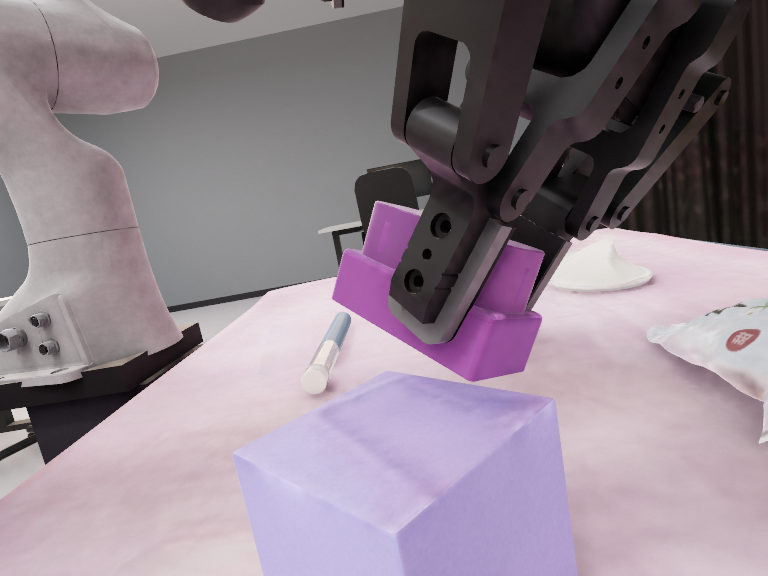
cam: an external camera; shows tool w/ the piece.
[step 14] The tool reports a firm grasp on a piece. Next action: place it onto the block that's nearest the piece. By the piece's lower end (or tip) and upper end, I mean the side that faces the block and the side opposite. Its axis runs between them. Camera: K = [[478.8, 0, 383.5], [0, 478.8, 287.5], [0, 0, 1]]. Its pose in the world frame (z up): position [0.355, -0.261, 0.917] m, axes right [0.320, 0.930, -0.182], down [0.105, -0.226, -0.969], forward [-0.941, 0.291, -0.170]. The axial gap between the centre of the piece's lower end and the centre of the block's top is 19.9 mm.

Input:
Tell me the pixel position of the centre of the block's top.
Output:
(390, 424)
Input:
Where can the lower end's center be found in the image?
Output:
(421, 332)
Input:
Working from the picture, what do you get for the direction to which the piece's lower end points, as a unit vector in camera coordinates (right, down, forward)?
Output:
[-0.26, 0.94, 0.22]
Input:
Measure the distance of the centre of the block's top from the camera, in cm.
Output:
14.6 cm
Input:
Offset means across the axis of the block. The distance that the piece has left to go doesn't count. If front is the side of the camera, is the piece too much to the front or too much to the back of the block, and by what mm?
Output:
Too much to the back, 20.8 mm.
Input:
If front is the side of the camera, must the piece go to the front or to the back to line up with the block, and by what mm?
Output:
To the front, 20.8 mm.
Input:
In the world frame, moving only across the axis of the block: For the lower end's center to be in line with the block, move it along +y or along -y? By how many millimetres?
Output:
20.3 mm -y
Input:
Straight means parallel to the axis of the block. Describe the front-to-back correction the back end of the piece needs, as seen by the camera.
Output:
Leaning away from the camera
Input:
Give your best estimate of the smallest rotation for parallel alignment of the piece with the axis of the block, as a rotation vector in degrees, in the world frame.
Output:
[23, -11, 0]
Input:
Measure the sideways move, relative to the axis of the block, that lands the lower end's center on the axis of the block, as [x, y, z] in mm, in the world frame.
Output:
[15.3, -20.3, 0.0]
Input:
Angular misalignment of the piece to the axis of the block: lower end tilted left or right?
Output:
left
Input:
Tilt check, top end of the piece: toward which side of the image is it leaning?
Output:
Right
